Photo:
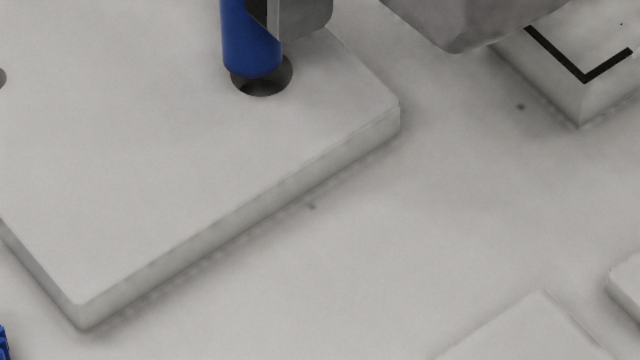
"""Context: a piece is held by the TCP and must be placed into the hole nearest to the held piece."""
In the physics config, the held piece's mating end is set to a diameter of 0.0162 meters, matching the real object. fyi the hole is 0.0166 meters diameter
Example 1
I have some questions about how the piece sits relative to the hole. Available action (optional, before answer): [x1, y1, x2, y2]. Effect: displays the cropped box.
[200, 0, 330, 130]
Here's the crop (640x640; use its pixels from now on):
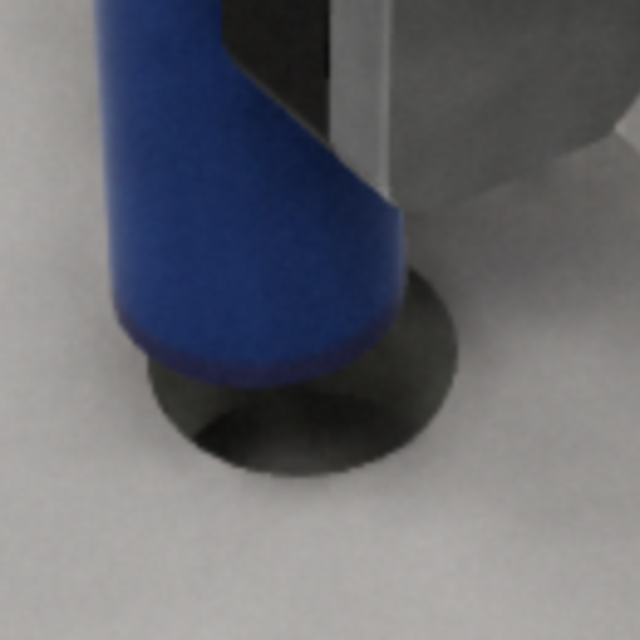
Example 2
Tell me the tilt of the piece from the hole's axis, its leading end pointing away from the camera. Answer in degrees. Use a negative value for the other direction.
-7
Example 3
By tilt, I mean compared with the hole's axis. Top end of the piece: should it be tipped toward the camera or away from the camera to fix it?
toward
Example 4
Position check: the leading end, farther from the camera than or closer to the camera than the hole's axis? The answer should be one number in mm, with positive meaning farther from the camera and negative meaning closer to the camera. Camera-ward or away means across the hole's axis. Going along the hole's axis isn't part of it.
2
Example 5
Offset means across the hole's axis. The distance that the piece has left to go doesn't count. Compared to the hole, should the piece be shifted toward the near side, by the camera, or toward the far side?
Toward the near side, 2 mm.
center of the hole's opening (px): (302, 354)
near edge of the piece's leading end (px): (263, 394)
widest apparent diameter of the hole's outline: 306 px
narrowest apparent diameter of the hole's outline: 237 px
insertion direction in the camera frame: [0.01, 0.59, 0.81]
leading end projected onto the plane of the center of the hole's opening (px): (260, 324)
